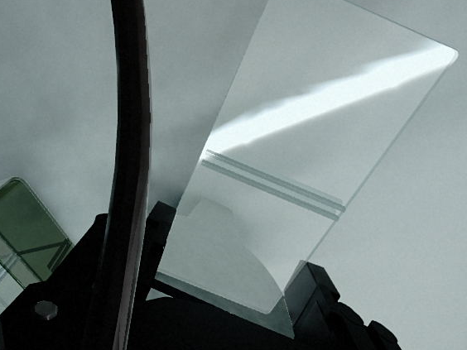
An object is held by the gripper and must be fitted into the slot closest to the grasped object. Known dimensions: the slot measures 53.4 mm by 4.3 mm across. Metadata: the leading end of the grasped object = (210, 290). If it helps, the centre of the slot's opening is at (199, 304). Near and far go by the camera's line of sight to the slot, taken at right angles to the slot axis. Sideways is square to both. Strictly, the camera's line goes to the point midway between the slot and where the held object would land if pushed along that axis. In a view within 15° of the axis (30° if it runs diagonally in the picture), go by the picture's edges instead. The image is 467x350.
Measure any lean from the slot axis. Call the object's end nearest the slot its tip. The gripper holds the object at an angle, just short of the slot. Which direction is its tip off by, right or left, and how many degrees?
Right, 7 degrees
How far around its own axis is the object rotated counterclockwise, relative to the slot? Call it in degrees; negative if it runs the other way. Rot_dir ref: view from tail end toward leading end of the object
-1
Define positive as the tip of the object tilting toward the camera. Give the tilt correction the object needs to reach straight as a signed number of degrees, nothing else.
-3
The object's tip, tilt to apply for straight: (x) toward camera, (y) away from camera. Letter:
y
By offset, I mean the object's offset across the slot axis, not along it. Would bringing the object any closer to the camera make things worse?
No
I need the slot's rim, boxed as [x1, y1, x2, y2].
[136, 272, 258, 335]
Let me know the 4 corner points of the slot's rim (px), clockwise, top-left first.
(139, 272), (258, 325), (258, 335), (136, 280)
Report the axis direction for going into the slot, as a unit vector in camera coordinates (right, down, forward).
[-0.42, 0.74, 0.52]
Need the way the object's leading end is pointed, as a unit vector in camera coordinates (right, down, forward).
[-0.36, 0.82, 0.44]
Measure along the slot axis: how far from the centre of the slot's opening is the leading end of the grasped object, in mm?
3.8 mm
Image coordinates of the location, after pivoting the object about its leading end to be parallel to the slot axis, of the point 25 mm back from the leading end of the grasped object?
(239, 254)
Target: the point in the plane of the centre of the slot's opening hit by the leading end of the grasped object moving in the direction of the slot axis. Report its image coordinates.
(206, 295)
